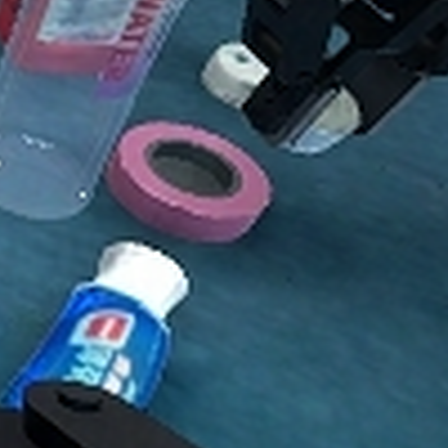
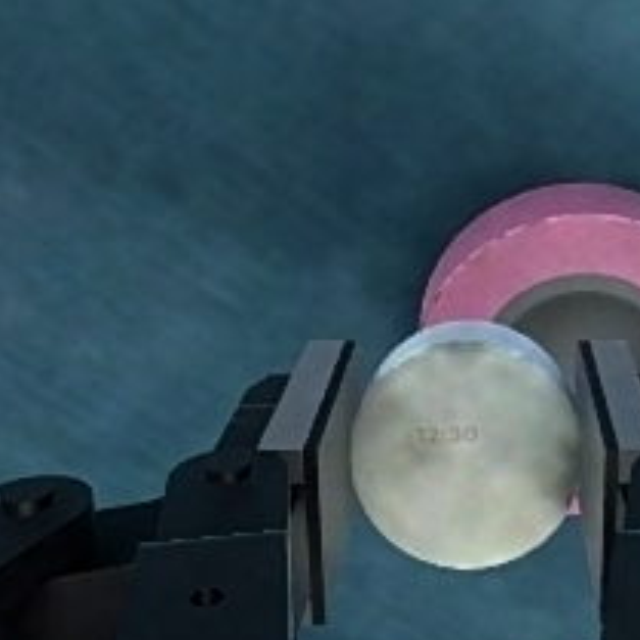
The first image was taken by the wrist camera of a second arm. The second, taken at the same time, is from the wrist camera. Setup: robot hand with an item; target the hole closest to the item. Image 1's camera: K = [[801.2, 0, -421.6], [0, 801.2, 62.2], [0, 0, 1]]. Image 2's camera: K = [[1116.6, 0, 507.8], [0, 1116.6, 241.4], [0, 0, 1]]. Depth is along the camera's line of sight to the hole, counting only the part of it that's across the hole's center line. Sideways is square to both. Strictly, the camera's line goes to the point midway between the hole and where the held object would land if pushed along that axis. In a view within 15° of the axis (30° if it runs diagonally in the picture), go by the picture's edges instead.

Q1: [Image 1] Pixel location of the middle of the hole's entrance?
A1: (192, 167)
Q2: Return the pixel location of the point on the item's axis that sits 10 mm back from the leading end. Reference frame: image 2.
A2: (467, 442)
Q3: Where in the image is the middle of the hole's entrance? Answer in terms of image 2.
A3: (583, 373)
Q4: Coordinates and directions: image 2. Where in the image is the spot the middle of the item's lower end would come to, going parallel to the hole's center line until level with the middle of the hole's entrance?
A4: (474, 317)
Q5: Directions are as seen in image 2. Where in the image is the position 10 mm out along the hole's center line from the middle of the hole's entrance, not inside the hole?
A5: (587, 400)
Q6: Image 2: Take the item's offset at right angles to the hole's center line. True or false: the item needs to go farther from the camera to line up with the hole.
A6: True
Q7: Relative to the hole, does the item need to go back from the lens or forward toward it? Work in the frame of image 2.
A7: Back from the lens, 13 mm.
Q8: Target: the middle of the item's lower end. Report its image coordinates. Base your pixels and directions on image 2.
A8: (469, 424)
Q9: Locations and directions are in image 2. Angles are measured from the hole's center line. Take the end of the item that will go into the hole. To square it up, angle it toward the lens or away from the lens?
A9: Toward the lens
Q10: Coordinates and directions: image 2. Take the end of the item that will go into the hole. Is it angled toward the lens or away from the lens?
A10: Away from the lens
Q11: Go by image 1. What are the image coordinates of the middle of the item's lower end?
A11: (289, 121)
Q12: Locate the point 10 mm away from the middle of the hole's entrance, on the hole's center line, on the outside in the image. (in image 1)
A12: (201, 152)
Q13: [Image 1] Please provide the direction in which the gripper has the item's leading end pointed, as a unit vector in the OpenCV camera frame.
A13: [0.02, 0.57, 0.82]
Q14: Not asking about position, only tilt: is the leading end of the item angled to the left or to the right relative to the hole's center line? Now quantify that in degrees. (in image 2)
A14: 1.0° left
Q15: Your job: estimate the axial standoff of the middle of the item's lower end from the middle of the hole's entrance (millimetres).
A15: 38
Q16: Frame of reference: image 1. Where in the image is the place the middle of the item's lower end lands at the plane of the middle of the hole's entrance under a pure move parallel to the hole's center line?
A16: (249, 179)
